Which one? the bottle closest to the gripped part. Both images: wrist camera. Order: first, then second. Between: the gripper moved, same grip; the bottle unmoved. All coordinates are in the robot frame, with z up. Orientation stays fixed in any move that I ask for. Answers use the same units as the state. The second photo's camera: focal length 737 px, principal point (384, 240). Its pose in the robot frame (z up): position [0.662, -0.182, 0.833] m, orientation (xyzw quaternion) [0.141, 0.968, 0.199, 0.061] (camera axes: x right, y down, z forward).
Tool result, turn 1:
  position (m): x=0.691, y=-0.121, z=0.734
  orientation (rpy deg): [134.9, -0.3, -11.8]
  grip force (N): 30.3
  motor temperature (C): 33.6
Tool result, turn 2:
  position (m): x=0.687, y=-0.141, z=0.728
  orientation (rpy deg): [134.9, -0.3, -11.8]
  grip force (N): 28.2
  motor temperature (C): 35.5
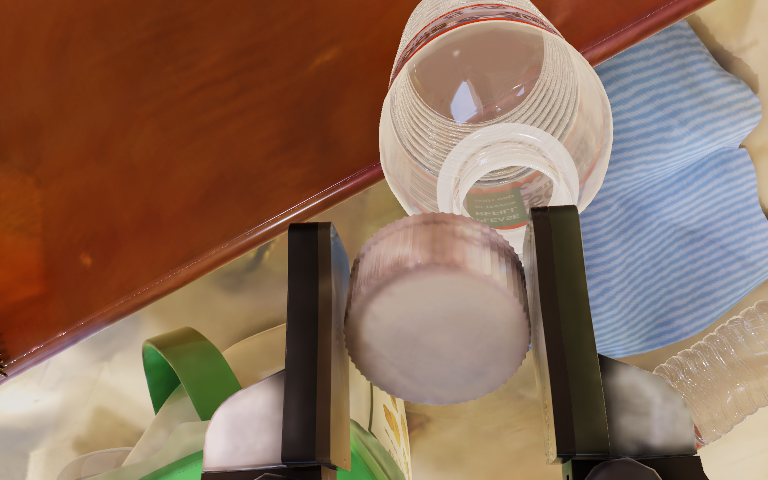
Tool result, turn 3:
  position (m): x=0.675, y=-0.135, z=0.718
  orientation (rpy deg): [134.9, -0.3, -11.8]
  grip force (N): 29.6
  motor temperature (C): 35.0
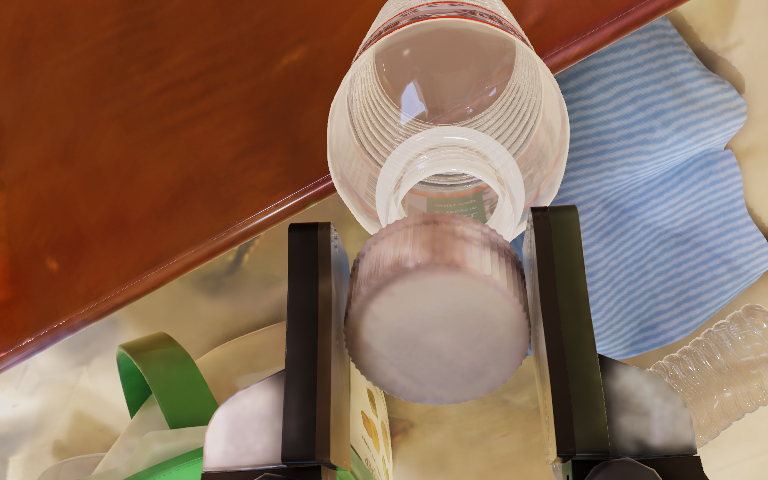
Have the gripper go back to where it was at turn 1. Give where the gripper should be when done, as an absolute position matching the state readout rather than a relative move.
x=0.691, y=-0.121, z=0.734
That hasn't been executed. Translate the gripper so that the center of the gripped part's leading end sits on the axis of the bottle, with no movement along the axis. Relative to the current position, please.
x=-0.003, y=-0.002, z=0.000
